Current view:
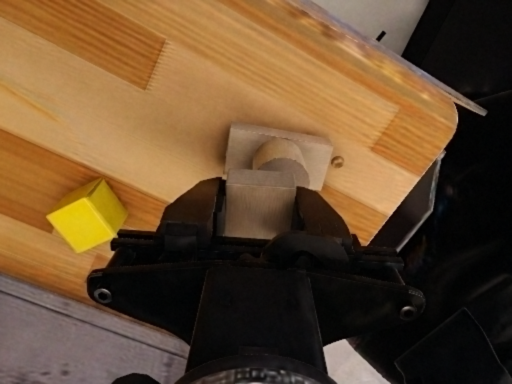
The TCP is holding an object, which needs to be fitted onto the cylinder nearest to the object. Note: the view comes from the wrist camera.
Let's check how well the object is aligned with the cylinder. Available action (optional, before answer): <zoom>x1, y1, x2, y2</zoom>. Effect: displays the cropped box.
<zoom>210, 120, 390, 300</zoom>
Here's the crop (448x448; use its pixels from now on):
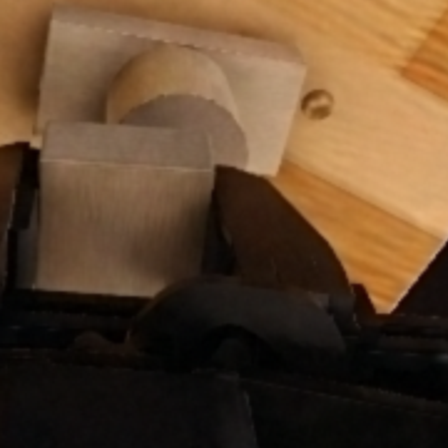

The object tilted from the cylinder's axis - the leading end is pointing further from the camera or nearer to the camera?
Nearer

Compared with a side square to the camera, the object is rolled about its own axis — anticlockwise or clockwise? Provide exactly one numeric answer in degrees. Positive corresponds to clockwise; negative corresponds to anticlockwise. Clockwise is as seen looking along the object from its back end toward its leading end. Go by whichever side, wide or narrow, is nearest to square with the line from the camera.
3

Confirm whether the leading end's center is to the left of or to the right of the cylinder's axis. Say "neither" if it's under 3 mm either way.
Left

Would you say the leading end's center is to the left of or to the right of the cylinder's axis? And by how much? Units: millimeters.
12 mm left

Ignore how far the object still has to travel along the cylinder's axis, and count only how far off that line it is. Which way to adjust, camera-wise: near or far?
Far.

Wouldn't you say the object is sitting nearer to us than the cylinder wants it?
Yes

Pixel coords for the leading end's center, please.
(122, 195)

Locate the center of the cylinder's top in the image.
(177, 159)

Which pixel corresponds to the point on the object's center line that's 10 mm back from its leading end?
(121, 225)

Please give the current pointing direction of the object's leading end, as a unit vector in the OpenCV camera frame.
[0.02, -0.52, 0.85]

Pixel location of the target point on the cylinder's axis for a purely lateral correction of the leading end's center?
(184, 199)

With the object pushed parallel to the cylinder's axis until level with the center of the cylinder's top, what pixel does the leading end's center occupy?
(120, 155)

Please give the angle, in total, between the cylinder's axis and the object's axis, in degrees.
5
